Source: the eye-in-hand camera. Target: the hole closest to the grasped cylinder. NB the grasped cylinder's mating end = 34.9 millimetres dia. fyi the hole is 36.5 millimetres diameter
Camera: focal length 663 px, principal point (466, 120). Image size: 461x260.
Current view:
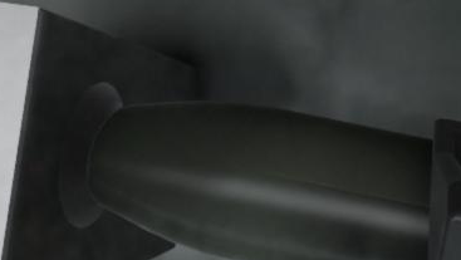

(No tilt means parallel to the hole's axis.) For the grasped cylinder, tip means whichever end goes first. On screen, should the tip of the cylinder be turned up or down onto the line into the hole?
down
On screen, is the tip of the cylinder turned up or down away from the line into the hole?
up
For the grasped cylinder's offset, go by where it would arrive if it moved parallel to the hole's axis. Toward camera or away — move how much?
4.3 mm away from the camera.
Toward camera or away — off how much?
4.3 mm toward the camera.
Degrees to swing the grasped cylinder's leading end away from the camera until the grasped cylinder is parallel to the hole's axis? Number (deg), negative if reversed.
-5
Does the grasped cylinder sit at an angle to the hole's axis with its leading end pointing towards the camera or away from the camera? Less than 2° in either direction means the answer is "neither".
Away
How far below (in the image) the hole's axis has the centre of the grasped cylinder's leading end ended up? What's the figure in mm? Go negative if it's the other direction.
-0.6
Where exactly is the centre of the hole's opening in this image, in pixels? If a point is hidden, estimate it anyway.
(95, 154)
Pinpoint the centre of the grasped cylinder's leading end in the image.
(113, 154)
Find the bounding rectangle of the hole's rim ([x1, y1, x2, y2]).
[58, 82, 125, 227]
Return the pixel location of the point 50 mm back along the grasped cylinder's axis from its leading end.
(313, 195)
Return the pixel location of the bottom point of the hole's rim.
(82, 227)
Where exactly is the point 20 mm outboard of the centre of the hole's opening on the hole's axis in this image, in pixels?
(178, 163)
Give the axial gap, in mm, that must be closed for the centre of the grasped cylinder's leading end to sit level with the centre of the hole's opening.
5.8 mm
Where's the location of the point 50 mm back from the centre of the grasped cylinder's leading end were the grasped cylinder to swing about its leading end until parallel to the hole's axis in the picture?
(319, 177)
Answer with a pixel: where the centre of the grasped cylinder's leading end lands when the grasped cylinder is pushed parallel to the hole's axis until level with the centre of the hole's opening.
(88, 151)
